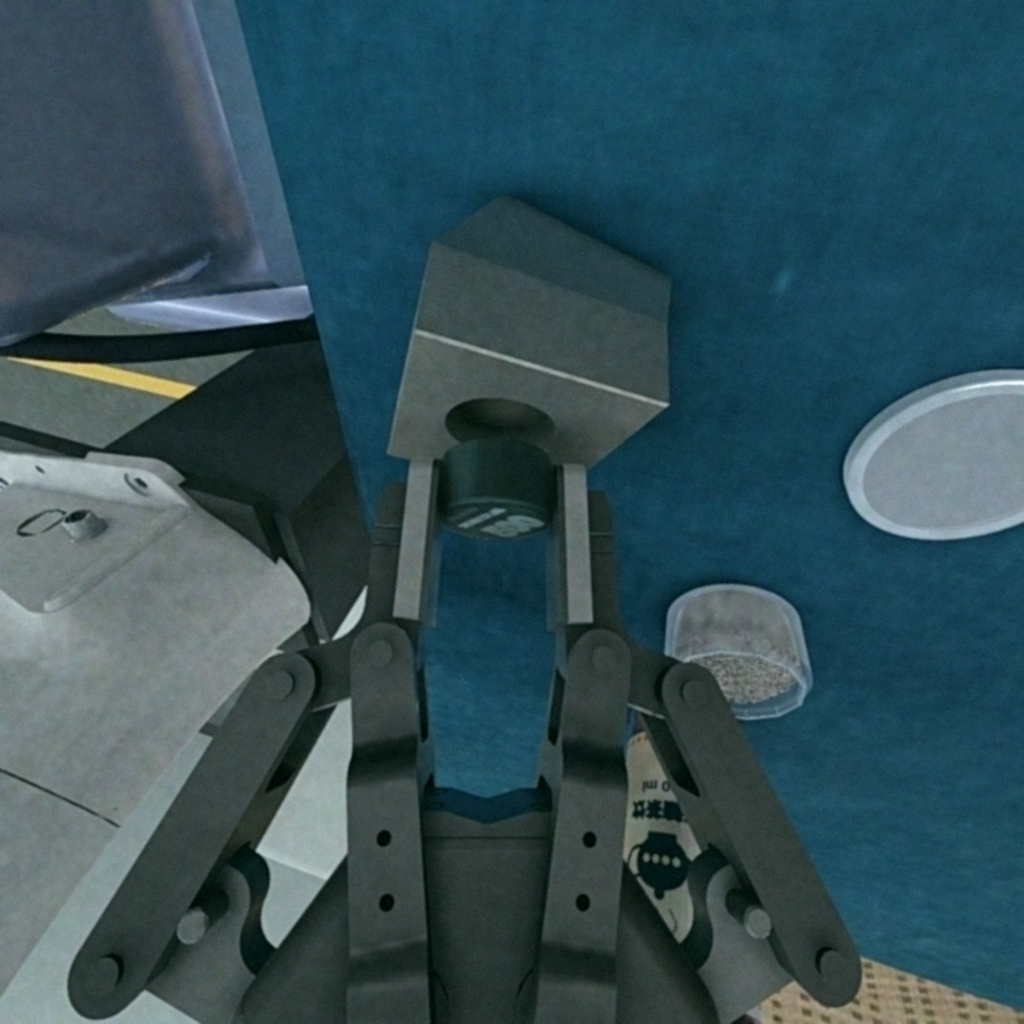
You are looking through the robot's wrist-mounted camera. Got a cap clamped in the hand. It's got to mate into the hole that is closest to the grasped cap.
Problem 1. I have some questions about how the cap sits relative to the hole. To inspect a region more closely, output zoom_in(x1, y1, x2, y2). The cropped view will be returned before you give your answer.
zoom_in(420, 380, 600, 560)
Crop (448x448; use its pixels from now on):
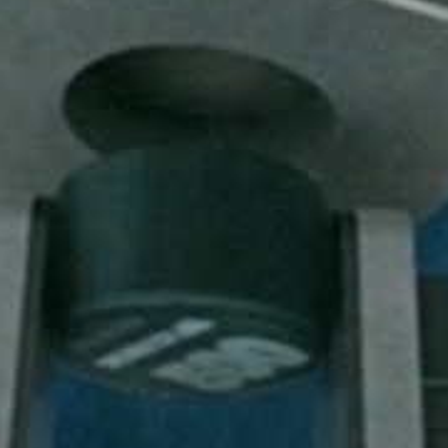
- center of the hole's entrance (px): [200, 123]
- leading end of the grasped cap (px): [193, 210]
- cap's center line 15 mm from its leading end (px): [188, 350]
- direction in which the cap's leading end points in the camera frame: [0.02, -0.94, 0.34]
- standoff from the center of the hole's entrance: 10 mm
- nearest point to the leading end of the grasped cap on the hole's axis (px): [191, 210]
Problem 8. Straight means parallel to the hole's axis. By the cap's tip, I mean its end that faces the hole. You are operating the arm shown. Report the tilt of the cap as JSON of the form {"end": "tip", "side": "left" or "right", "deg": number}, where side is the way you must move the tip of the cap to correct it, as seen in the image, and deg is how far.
{"end": "tip", "side": "right", "deg": 4}
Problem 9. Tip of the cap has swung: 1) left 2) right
1
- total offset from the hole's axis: 0 mm
